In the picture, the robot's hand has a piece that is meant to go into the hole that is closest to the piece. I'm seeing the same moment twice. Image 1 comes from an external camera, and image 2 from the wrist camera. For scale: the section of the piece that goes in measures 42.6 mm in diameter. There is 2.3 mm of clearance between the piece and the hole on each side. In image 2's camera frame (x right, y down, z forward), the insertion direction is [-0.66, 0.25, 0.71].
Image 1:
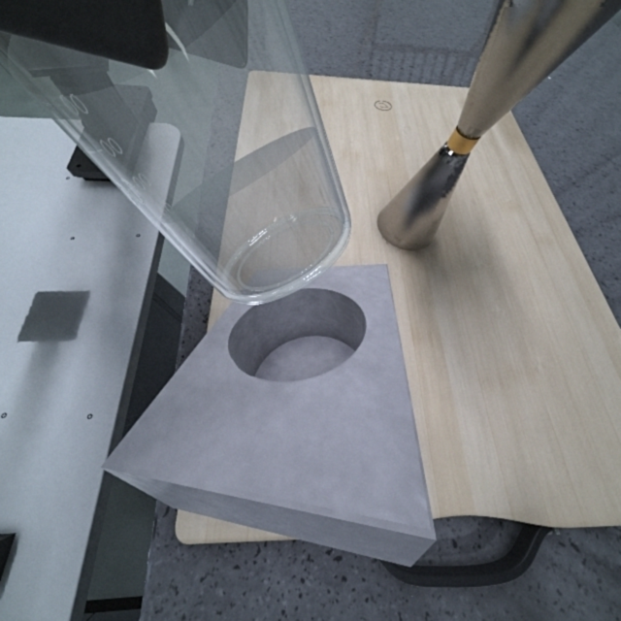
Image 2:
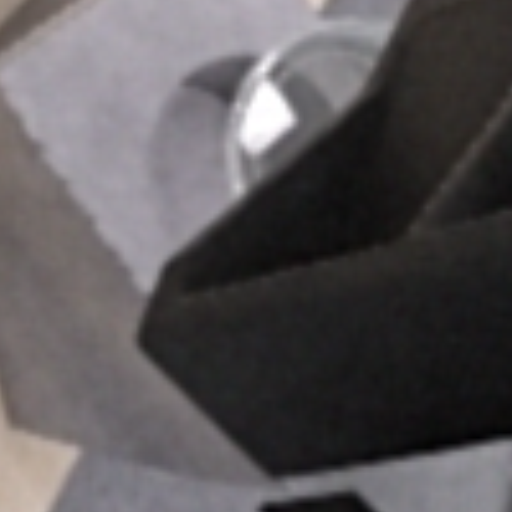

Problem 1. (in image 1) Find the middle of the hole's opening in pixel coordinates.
(296, 324)
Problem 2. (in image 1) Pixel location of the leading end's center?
(284, 254)
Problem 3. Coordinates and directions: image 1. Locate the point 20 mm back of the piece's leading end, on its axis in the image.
(245, 187)
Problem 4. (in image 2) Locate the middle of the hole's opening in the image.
(260, 179)
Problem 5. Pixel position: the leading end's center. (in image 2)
(329, 142)
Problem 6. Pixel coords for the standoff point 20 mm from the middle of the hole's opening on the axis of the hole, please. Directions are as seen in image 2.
(326, 162)
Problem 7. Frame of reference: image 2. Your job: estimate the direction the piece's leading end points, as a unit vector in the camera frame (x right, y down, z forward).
[-0.61, -0.04, 0.79]
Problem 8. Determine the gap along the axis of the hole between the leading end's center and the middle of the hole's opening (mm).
24.1
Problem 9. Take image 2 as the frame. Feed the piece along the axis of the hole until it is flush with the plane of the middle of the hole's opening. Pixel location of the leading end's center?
(249, 163)
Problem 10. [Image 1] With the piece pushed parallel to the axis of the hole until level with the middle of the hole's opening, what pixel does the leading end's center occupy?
(298, 317)
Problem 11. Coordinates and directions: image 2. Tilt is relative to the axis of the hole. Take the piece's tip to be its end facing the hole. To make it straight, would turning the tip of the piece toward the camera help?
Yes
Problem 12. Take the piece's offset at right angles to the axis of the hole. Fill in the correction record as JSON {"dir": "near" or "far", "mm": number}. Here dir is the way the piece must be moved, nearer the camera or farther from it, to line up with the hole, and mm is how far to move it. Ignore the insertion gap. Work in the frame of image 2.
{"dir": "far", "mm": 1.5}
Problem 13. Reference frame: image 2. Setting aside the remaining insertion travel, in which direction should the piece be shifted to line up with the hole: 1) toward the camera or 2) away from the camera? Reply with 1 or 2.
2
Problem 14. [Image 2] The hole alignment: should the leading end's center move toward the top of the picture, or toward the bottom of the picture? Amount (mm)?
3.2 mm down
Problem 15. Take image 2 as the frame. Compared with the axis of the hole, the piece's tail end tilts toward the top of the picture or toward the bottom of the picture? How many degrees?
16.1° down
